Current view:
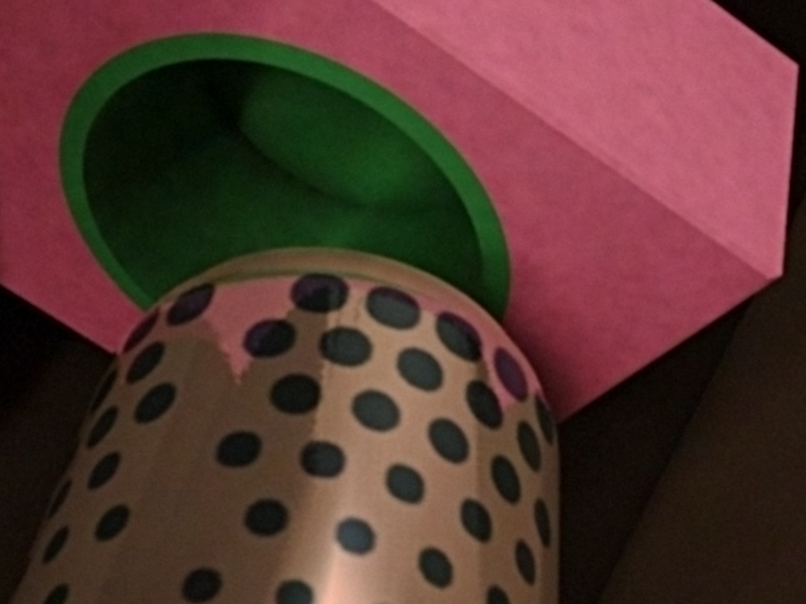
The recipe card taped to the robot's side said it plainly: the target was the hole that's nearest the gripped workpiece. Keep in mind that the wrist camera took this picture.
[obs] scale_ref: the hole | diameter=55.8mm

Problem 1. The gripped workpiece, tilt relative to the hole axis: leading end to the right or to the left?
Left

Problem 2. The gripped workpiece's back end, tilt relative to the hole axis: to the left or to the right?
Right

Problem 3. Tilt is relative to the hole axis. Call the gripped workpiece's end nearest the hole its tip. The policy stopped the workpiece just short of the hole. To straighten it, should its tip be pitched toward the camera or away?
Its tip should be pitched toward the camera.

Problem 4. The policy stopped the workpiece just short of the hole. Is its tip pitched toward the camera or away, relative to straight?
Its tip is pitched away from the camera.
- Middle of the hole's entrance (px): (275,238)
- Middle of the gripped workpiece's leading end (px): (338,383)
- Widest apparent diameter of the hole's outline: 429 px
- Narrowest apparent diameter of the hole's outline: 283 px
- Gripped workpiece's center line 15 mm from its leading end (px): (317,485)
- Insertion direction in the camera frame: [0.31, -0.66, 0.68]
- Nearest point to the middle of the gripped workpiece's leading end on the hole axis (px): (224,331)
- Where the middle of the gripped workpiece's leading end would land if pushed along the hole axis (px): (380,285)
